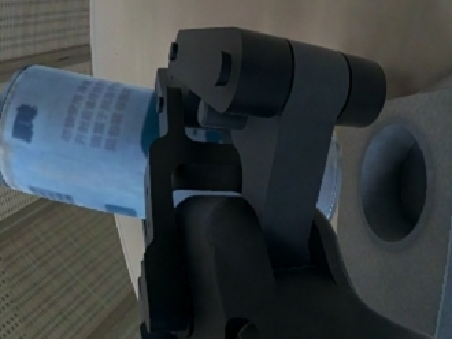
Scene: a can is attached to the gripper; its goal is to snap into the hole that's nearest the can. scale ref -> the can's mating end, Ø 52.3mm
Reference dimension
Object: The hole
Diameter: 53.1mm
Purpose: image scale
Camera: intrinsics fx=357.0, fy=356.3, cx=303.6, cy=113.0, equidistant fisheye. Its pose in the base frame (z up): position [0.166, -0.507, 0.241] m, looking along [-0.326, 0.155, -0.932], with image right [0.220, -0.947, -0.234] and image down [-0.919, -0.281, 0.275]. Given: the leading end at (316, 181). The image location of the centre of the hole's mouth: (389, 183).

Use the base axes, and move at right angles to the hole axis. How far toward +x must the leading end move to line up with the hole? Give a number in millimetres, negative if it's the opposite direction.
+7.1
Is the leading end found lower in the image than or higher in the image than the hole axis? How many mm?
0.2 mm higher
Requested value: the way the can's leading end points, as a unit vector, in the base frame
[-0.08, -0.88, -0.47]
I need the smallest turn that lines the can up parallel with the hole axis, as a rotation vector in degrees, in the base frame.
[2, -2, 4]
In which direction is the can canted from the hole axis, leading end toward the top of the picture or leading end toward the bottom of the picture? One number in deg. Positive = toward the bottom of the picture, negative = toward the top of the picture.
+5.1
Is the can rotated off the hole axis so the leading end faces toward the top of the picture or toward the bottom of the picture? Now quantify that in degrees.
5.1° down
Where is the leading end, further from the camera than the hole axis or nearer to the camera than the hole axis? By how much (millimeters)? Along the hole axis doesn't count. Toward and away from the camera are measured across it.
13.9 mm further
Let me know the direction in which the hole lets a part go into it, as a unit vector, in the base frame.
[0.00, -0.86, -0.50]
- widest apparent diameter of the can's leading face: 111 px
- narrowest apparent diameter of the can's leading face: 45 px
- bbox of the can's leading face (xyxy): [296, 126, 343, 237]
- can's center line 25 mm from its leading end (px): (263, 173)
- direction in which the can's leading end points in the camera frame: [0.93, 0.19, 0.33]
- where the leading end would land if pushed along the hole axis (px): (373, 183)
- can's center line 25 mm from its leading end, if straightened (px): (262, 178)
